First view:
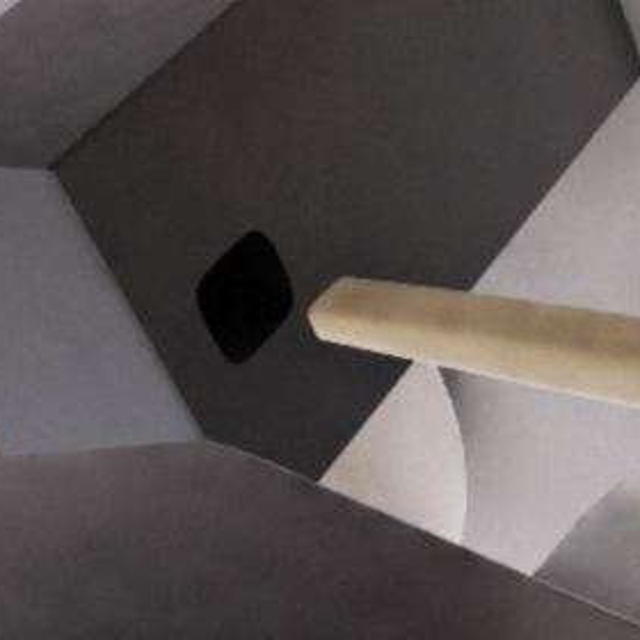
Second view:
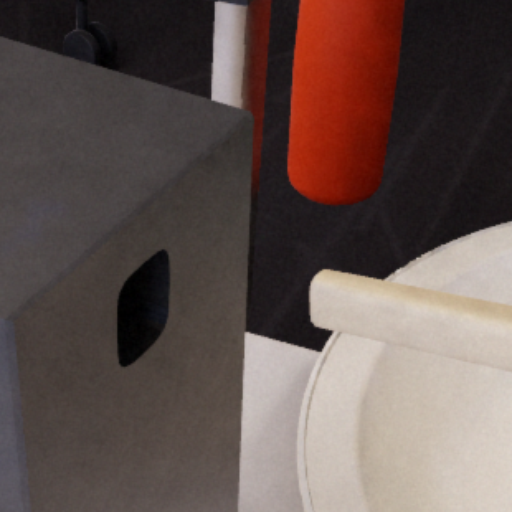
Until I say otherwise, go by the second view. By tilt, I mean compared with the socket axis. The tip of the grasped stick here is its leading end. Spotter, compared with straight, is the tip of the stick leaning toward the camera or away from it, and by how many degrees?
Away from the camera, 2°
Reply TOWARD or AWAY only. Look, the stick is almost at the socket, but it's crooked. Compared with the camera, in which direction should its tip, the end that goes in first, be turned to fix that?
TOWARD
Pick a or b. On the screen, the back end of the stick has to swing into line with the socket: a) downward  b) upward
a
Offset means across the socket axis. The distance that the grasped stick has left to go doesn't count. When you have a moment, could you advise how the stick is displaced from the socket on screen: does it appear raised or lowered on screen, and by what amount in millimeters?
Raised, 6 mm
